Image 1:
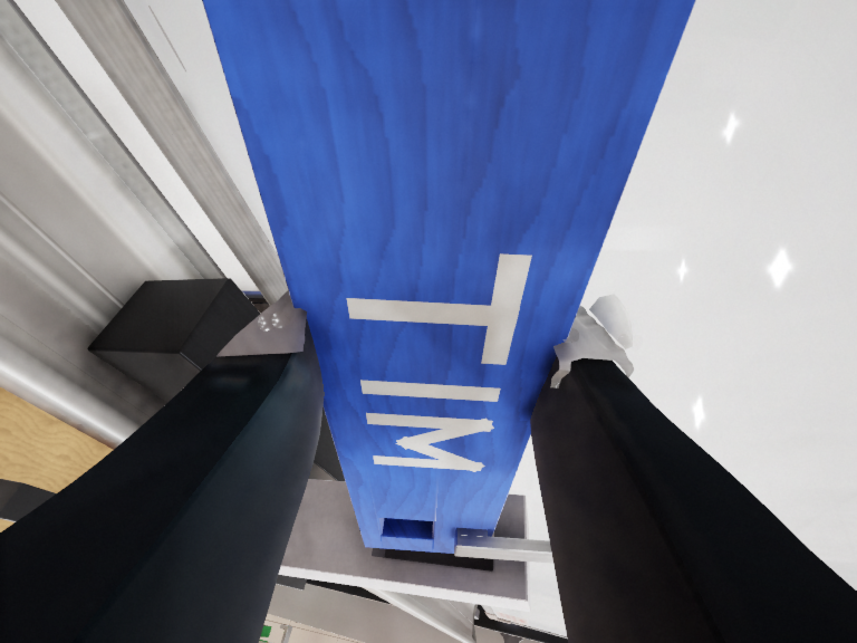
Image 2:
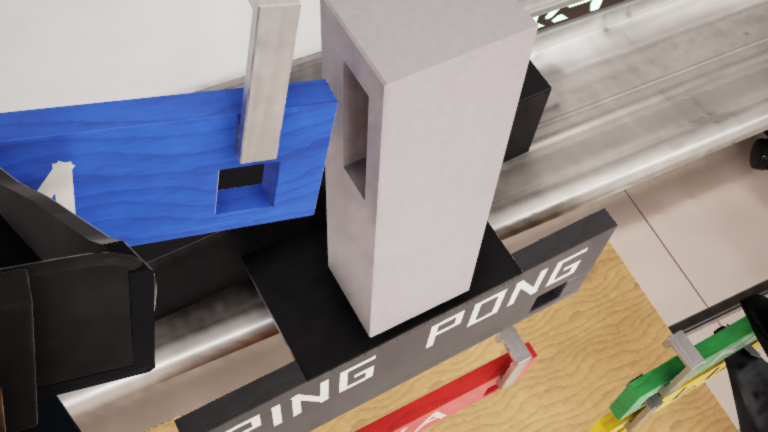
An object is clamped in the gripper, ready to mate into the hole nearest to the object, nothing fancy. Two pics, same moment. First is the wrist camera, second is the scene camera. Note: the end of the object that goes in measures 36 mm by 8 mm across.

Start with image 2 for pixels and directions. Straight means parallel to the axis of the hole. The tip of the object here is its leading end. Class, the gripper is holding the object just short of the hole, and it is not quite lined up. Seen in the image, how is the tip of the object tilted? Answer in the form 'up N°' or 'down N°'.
down 13°
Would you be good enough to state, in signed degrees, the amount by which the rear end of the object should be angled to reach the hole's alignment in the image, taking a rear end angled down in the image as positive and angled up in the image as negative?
+13°
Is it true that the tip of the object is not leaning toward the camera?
Yes
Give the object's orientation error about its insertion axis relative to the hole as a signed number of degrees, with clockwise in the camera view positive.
-5°
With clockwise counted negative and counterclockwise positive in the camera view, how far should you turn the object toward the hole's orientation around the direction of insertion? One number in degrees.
-5°
